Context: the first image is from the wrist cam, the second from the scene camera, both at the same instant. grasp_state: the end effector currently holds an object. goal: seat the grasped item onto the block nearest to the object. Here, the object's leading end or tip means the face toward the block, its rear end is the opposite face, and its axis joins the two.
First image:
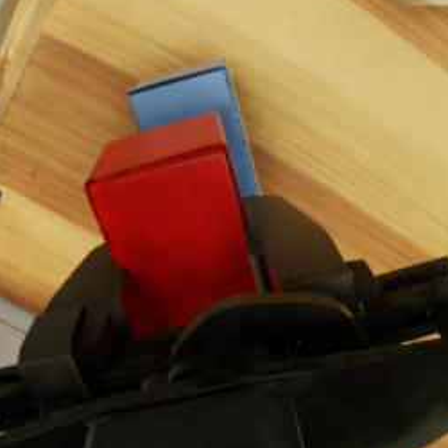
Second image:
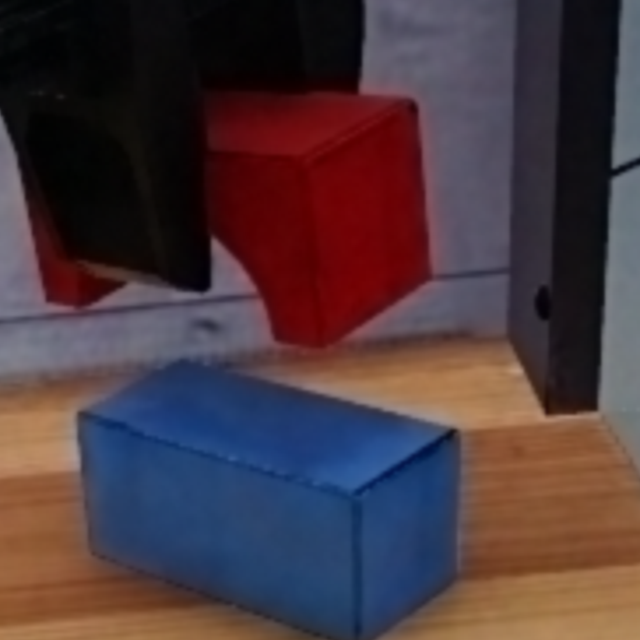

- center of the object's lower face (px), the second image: (231, 291)
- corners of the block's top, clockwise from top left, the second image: (70, 411), (181, 354), (466, 427), (357, 496)
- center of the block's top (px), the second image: (261, 419)
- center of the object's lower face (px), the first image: (193, 233)
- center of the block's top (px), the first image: (203, 177)
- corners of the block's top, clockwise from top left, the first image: (124, 92), (225, 63), (274, 256), (184, 276)
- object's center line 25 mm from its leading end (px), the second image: (209, 143)
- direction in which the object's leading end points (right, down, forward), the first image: [-0.02, -0.51, 0.86]
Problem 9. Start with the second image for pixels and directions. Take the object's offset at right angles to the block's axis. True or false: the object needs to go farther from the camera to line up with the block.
False
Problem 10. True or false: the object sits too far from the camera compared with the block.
True
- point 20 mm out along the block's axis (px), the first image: (200, 201)
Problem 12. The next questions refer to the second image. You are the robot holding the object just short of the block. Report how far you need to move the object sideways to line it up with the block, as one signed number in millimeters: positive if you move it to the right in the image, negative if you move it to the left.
+3.8 mm
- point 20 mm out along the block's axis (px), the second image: (255, 304)
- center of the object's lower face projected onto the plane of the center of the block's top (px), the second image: (237, 400)
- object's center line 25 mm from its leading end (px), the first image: (195, 283)
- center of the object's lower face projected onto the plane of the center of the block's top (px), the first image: (198, 206)
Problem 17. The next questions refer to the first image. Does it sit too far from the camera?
Yes.
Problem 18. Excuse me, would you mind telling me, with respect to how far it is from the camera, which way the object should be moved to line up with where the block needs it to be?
Nearer the camera
